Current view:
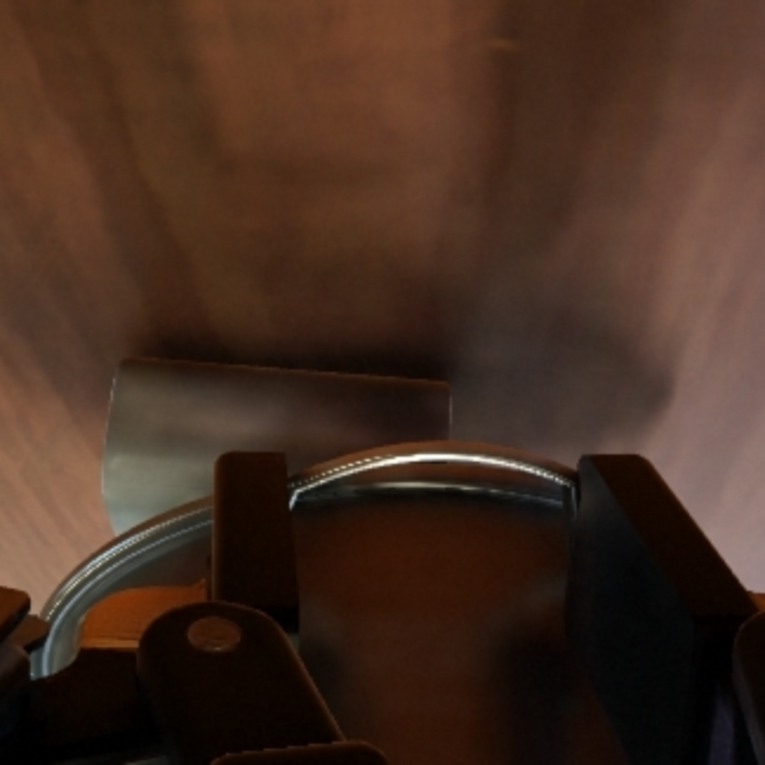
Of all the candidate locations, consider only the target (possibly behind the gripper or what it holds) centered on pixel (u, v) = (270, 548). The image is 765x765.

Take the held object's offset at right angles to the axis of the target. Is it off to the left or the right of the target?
right
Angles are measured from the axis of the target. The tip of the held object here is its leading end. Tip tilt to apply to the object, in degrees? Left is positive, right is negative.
-8°
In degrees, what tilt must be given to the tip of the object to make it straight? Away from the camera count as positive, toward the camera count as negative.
-14°
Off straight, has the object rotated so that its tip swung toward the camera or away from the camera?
Away from the camera
